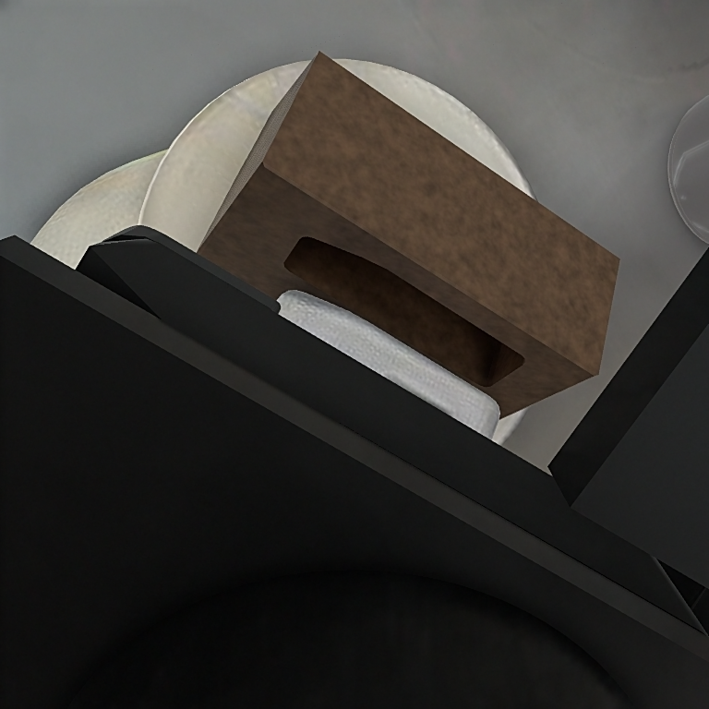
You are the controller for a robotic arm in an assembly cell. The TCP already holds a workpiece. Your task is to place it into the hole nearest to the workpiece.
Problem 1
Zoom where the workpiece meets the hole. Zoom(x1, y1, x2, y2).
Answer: zoom(180, 180, 580, 580)
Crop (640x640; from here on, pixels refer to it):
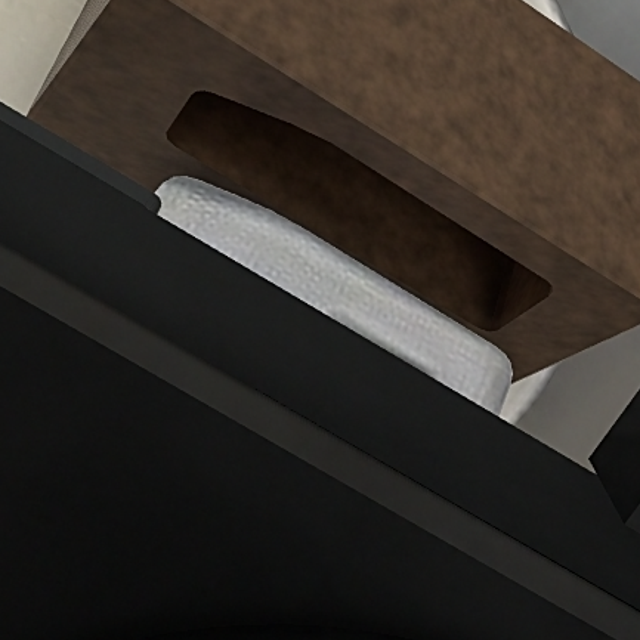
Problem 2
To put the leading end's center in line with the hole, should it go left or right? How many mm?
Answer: 0 mm
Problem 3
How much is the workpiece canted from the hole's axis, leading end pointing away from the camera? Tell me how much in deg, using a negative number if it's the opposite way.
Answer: 0
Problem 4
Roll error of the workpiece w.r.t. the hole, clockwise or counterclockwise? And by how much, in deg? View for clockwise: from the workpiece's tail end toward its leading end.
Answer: 7 degrees counterclockwise
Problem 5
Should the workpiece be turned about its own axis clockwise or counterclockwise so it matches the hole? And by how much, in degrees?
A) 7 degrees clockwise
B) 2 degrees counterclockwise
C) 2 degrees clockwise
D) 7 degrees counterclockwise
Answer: A
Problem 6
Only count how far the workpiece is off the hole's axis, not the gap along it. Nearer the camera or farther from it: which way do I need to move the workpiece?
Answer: Nearer the camera.
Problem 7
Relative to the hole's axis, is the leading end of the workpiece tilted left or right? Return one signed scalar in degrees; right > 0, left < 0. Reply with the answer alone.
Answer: +5
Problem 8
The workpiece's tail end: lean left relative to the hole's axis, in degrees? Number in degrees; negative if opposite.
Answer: +5
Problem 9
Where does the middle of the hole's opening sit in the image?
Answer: (363, 213)
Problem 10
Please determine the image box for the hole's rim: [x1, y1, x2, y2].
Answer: [167, 90, 545, 330]
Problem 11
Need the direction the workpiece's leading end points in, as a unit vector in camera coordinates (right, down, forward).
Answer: [0.37, -0.77, 0.51]
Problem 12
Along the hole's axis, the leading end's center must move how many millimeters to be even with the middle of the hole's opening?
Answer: 5 mm
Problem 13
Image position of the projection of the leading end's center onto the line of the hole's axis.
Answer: (353, 242)
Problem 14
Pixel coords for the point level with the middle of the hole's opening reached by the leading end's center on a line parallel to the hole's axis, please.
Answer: (346, 252)
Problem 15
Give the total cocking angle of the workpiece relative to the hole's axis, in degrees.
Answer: 5
